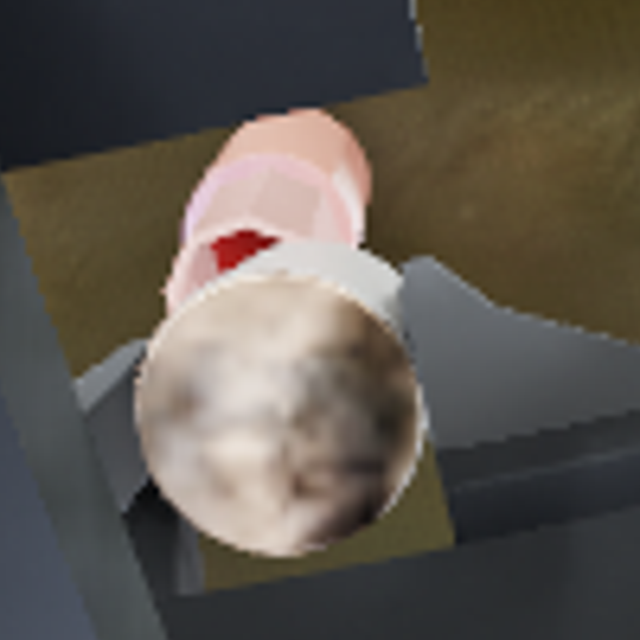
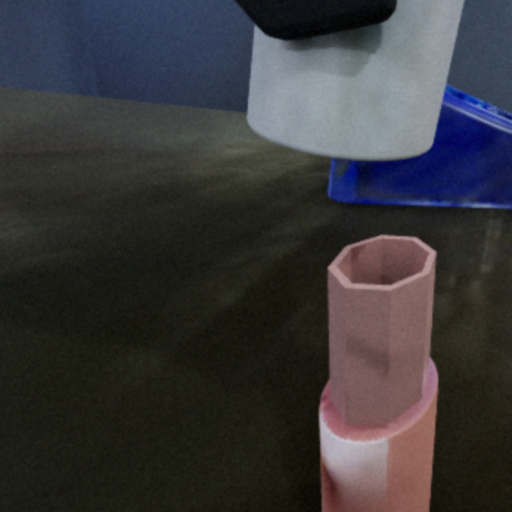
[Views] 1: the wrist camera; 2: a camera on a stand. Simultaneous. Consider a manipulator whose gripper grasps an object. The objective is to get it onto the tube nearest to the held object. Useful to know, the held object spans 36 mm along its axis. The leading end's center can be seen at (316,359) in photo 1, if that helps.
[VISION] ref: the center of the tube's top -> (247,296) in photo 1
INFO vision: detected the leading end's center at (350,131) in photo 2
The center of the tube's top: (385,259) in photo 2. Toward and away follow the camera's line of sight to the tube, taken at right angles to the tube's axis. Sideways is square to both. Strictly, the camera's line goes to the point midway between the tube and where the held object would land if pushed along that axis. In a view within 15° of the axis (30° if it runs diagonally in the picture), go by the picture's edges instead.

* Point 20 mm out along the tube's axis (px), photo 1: (230,340)
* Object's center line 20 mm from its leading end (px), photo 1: (296,387)
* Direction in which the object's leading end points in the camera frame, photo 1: [0.05, 0.07, 1.00]
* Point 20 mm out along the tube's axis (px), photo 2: (388,168)
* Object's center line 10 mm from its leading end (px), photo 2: (359,70)
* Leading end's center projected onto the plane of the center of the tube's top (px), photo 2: (350,288)
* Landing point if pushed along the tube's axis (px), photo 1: (330,292)

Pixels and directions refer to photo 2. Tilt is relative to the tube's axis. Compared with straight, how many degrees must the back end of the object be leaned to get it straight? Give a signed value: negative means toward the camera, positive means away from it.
+4°

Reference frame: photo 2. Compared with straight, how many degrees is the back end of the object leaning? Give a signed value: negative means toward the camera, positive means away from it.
-4°

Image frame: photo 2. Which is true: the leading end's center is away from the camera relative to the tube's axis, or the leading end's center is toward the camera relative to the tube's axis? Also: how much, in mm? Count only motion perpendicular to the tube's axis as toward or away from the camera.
8 mm toward

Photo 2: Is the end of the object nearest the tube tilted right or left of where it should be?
left

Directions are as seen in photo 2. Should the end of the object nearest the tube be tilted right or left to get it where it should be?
right

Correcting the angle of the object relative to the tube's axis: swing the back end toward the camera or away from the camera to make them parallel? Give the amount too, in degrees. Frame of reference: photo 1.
8° away

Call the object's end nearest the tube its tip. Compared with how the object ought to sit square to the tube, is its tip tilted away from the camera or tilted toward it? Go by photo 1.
Away from the camera
